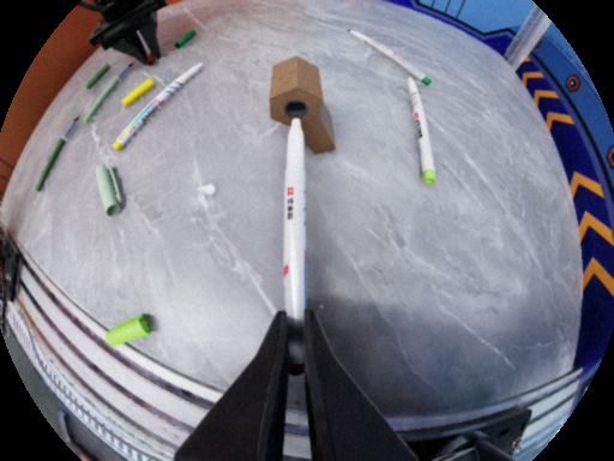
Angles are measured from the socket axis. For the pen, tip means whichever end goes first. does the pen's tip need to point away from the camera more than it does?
yes

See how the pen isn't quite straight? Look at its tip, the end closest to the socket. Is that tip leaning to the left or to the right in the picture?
Right

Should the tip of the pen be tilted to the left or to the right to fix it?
The tip should be tilted to the left.

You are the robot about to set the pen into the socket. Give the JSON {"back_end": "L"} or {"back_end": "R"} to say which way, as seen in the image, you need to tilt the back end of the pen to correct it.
{"back_end": "R"}

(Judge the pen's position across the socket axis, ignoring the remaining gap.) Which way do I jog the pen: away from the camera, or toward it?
toward

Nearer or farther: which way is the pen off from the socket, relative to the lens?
Farther
